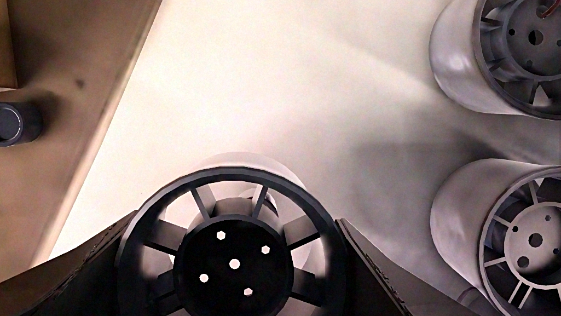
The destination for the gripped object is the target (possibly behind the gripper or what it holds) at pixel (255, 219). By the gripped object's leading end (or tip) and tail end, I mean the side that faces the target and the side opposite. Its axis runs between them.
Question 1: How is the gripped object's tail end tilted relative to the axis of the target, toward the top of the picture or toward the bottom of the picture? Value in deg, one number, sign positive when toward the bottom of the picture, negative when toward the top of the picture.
1

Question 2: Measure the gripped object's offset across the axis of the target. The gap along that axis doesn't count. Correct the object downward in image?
Yes

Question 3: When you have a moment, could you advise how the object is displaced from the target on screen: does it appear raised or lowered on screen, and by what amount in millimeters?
Raised, 2.6 mm
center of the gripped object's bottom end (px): (238, 229)

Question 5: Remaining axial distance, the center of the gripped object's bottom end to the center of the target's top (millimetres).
Can't tell exactly when looking along the axis: roughly 14 to 35 mm. A side view would settle it.
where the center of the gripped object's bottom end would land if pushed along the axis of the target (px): (240, 212)
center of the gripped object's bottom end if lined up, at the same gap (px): (255, 237)
